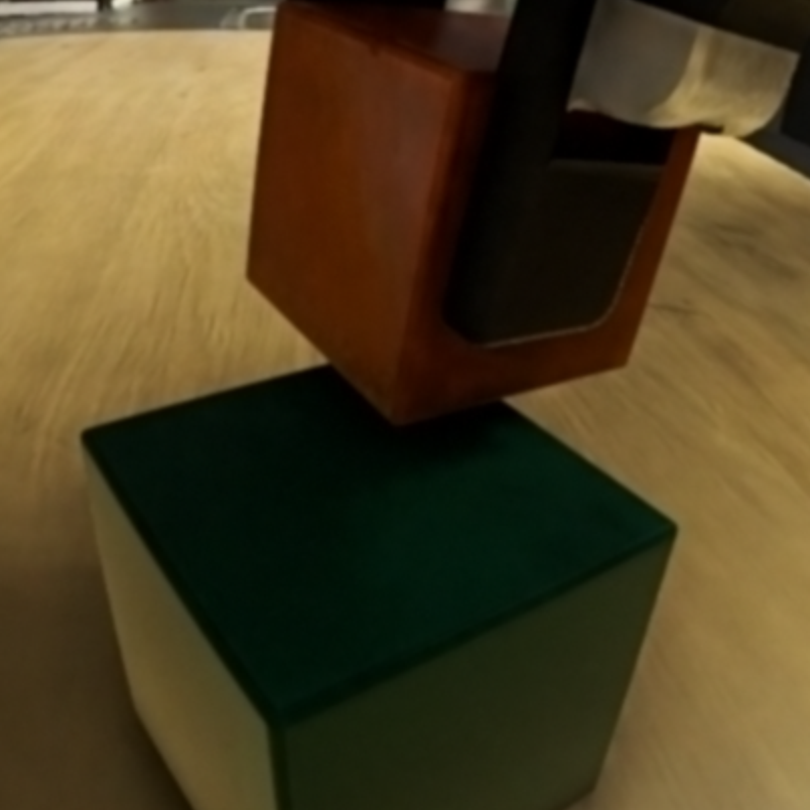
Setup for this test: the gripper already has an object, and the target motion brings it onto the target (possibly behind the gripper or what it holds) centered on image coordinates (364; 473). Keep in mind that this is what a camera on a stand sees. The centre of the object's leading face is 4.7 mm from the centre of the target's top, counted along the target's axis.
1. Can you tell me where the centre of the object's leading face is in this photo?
[432, 322]
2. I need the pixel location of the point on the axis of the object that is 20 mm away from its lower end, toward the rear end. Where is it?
[461, 185]
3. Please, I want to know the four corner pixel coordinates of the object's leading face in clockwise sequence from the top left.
[241, 280], [459, 251], [628, 370], [394, 431]
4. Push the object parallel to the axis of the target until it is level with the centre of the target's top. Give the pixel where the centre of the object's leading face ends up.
[429, 353]
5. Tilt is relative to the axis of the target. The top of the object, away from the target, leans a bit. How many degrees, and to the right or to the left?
4.7° to the right
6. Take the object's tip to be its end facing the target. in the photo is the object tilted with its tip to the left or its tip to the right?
left
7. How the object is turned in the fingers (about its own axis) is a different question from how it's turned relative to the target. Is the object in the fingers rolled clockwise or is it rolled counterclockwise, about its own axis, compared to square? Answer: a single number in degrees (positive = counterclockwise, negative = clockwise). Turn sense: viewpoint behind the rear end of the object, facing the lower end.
-0.7
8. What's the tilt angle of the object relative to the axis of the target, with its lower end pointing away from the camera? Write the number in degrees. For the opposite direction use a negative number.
2.6
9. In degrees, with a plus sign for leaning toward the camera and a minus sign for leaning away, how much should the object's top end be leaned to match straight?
-2.6°
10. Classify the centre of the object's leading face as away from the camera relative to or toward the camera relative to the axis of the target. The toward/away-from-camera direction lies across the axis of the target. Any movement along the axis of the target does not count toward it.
Away
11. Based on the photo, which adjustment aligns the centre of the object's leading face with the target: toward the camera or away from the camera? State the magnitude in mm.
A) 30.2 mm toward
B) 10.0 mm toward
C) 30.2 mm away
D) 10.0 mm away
A
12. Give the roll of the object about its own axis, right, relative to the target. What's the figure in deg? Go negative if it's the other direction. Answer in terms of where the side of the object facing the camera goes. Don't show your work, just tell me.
-0.1
